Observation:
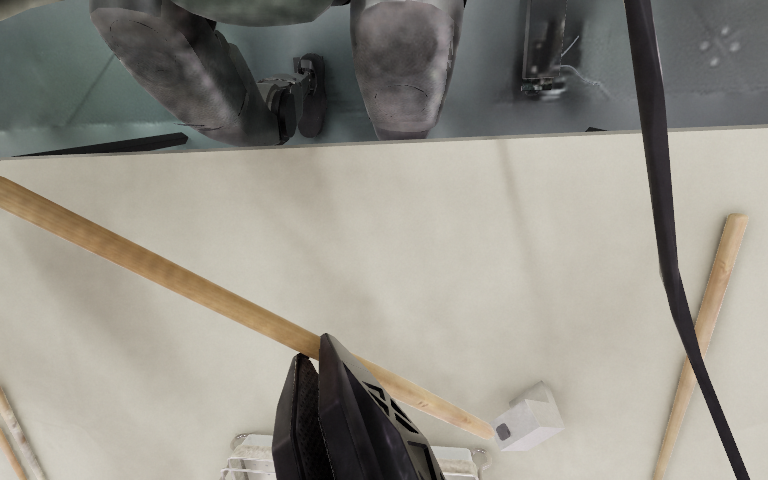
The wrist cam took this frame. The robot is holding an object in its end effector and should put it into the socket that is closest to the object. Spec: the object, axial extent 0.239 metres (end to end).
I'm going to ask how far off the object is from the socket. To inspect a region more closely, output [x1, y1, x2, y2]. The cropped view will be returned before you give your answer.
[440, 380, 540, 480]
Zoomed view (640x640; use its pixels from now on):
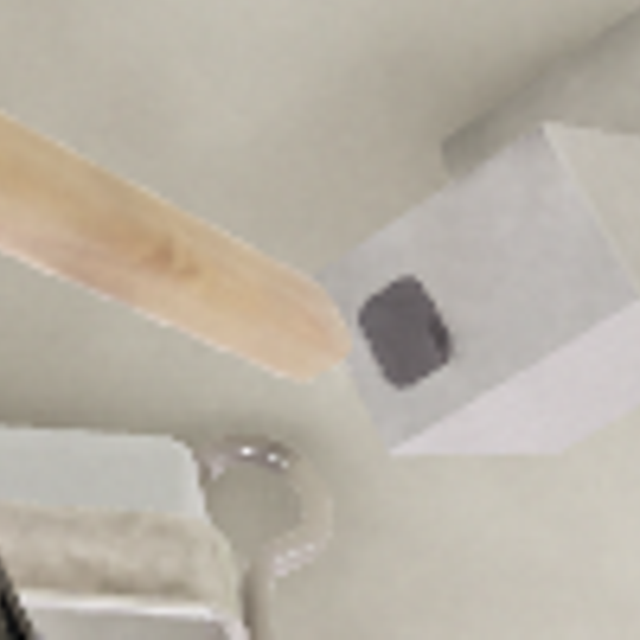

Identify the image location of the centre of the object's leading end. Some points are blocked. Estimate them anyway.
(311, 334)

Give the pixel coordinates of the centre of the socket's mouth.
(404, 332)

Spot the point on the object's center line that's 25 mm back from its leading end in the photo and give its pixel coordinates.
(210, 284)

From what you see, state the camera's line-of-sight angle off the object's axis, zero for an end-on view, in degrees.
21

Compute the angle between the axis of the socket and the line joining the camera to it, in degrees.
29

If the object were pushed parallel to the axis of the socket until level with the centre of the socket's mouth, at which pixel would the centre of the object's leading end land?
(411, 338)

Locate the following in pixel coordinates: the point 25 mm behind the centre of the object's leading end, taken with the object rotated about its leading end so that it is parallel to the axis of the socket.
(157, 328)

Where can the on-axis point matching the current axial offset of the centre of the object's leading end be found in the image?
(304, 327)

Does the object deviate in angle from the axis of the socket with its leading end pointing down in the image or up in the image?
down

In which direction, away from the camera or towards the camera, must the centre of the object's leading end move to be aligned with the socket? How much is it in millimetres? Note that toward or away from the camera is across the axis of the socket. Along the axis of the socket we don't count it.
0.7 mm away

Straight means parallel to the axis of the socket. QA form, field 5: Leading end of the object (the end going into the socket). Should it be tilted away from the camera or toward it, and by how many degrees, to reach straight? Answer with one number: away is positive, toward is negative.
-12°

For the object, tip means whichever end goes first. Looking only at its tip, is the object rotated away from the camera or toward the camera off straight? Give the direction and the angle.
Away from the camera, 12°

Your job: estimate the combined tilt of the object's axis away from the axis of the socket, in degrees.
14
